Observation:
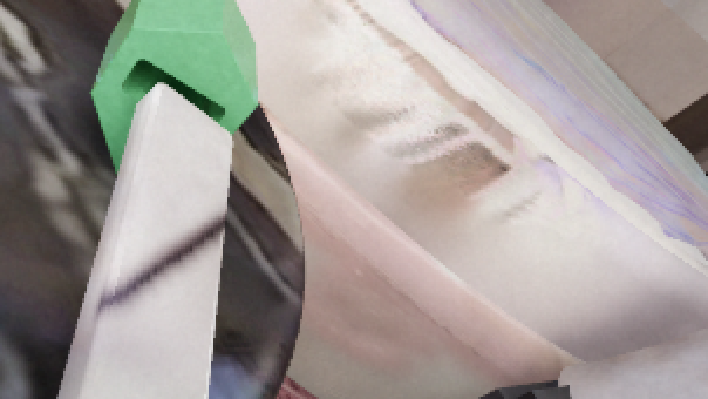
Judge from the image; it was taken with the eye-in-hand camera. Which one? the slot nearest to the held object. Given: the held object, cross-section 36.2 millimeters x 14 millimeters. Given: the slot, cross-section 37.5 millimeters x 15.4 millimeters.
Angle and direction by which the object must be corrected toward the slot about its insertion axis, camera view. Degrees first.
8° counterclockwise
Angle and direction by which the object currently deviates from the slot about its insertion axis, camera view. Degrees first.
8° clockwise
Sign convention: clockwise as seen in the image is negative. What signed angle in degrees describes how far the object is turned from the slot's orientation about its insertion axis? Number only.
-8
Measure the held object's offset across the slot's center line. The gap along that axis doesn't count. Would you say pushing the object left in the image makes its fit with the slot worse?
No
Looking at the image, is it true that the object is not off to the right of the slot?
No
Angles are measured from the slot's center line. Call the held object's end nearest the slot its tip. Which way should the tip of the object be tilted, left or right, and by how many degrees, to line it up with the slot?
Left, 2 degrees
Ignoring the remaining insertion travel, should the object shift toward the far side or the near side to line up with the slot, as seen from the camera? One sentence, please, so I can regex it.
It should shift toward the near side.
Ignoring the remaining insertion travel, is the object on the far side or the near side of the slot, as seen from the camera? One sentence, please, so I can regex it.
It is on the far side.
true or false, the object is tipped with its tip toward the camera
true
